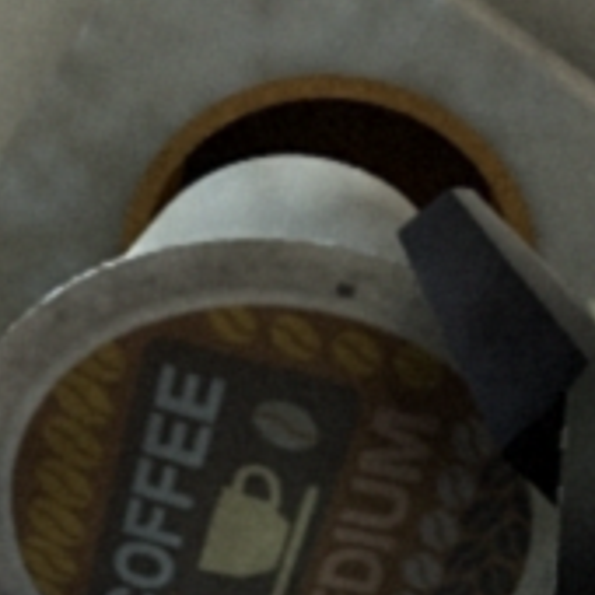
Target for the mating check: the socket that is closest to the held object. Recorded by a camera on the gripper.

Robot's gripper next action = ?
Shift the held object 3.5 mm to the right and 2.7 mm nearer to the camera. Then push it straight in.

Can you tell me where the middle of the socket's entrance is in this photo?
x=327, y=279

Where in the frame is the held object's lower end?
x=292, y=306

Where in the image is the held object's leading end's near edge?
x=313, y=153

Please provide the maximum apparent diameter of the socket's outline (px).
373

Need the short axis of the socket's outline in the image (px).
339

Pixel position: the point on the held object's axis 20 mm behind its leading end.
x=283, y=389

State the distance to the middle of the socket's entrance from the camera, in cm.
12.9 cm

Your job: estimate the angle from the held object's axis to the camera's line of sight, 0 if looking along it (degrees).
24.4

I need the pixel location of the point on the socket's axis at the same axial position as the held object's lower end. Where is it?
x=326, y=289

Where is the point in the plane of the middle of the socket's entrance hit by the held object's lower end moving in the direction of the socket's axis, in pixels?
x=294, y=296
